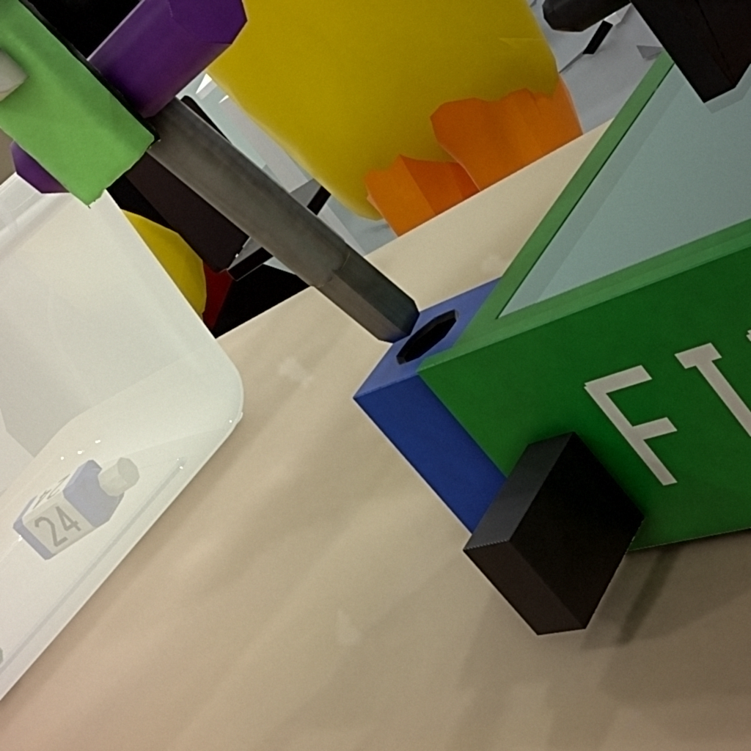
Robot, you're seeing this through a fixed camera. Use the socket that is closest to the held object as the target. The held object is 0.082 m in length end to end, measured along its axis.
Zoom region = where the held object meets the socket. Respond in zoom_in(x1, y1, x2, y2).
zoom_in(300, 190, 490, 380)
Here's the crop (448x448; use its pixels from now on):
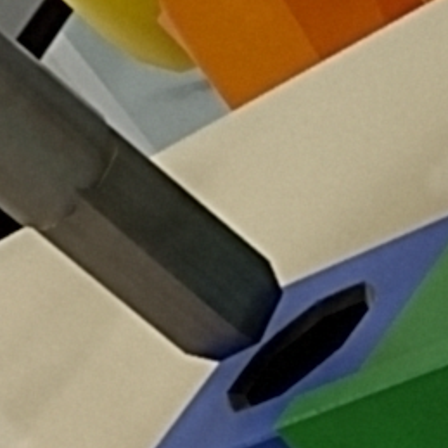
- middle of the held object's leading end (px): (252, 328)
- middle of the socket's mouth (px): (300, 346)
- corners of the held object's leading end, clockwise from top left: (243, 310), (291, 286), (262, 346), (214, 370)
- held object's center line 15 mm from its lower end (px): (124, 221)
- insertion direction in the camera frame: [0.63, 0.73, 0.28]
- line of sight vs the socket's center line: 74°
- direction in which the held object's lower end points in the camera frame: [0.73, 0.59, 0.34]
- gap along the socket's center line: 2.5 mm
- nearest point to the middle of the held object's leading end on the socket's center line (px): (282, 324)
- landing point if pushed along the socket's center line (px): (270, 349)

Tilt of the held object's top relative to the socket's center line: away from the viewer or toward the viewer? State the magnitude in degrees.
4° toward

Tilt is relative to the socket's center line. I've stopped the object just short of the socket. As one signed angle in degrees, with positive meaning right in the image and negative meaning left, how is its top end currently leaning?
-9°

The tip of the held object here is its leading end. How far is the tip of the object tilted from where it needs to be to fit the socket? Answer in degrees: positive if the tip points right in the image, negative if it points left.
+9°

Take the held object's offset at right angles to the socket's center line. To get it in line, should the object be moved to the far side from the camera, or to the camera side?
To the camera side, 5.2 mm.

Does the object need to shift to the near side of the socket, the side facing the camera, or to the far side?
near

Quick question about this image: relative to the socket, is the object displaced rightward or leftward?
It's displaced leftward.

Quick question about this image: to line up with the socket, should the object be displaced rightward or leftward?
It should be displaced rightward.
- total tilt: 10°
